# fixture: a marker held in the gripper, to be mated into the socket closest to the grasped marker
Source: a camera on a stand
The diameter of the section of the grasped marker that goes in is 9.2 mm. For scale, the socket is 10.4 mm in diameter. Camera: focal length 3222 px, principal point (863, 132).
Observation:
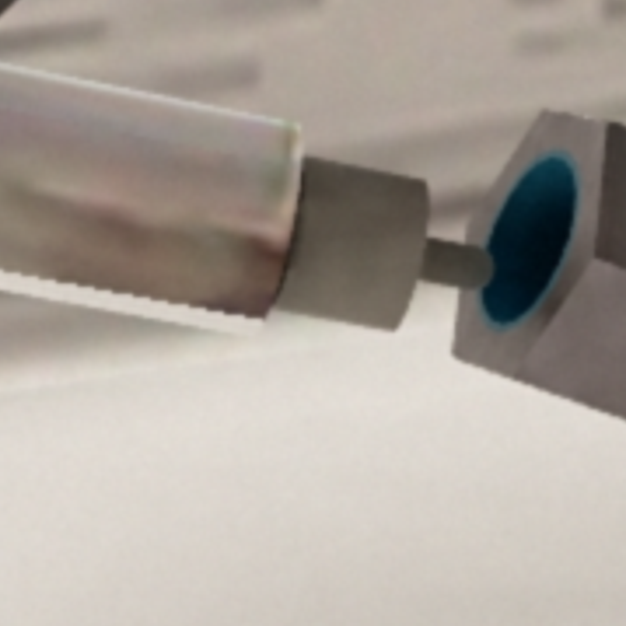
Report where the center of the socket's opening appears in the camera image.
(527, 240)
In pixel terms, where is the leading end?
(493, 272)
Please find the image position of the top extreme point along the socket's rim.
(559, 157)
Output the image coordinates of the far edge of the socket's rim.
(493, 227)
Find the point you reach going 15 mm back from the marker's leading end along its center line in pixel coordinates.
(246, 223)
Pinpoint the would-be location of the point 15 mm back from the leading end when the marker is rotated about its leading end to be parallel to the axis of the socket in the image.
(271, 188)
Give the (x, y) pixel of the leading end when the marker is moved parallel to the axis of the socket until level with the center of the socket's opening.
(501, 275)
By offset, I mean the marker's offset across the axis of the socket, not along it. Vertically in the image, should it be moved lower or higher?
Higher
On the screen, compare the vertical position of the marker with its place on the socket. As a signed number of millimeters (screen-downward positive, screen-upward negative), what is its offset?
+2.5 mm
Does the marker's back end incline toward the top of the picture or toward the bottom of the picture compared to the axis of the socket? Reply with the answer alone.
down
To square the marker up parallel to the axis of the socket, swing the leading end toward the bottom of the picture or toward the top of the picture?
down
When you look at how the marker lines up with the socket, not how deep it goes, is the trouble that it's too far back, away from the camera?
Yes
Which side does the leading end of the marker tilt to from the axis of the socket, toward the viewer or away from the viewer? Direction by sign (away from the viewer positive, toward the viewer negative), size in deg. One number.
-11.3
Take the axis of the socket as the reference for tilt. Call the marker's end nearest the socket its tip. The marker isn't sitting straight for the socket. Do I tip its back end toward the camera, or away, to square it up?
Toward
